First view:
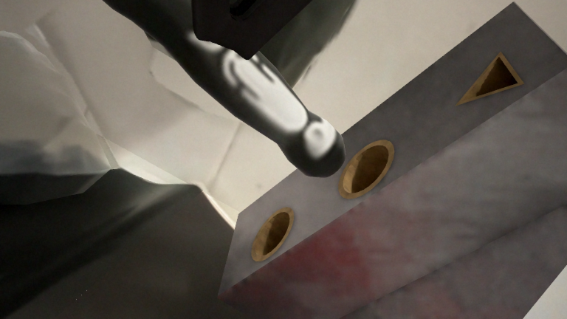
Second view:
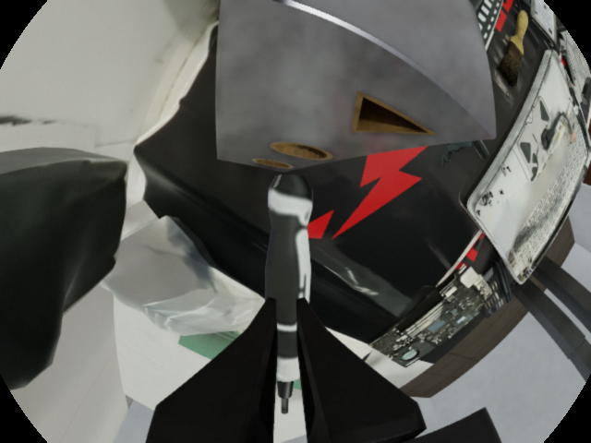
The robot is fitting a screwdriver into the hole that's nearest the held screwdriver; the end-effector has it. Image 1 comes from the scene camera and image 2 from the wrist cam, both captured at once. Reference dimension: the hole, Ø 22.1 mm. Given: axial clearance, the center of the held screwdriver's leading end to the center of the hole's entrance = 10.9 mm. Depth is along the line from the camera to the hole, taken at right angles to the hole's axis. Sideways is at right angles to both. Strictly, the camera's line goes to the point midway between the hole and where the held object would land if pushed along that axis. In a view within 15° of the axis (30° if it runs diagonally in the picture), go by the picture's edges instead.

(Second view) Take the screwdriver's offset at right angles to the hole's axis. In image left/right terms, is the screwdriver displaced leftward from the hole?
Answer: Yes

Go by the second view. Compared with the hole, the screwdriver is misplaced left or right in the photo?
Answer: Left

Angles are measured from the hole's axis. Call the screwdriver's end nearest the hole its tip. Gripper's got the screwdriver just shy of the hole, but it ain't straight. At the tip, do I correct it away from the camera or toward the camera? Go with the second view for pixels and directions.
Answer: Toward

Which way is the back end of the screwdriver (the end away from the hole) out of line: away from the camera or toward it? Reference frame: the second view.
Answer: Toward it

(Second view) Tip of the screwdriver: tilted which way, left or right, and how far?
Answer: 9° to the left

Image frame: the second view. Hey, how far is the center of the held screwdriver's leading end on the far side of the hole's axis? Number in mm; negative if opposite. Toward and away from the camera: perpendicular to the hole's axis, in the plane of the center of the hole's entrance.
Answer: +7.0

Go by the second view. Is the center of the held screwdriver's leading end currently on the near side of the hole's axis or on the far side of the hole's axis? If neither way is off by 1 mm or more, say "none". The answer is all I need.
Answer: far side

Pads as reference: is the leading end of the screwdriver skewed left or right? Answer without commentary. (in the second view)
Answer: right

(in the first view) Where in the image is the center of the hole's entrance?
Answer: [365, 168]

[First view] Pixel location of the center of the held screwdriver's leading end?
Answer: [330, 162]

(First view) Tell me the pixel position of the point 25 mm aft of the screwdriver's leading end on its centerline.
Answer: [287, 121]

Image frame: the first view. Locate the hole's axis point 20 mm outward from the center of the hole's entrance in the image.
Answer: [328, 136]

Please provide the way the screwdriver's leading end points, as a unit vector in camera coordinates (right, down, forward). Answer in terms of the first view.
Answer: [0.66, 0.57, 0.50]

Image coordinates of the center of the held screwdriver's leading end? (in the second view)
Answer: [291, 177]

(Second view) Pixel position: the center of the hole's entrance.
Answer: [301, 151]

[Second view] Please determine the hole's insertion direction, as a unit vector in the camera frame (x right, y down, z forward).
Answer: [0.18, -0.98, -0.08]

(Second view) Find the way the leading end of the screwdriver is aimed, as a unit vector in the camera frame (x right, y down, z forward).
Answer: [0.03, -1.00, -0.03]

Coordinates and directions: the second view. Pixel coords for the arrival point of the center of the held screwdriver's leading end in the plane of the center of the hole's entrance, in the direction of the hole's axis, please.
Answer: [295, 153]

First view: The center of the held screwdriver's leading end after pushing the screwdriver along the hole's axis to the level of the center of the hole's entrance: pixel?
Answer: [350, 179]

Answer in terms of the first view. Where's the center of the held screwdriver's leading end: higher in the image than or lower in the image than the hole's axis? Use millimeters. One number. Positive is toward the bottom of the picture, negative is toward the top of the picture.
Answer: +6.6

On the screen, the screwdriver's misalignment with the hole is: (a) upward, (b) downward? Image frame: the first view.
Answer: (b) downward
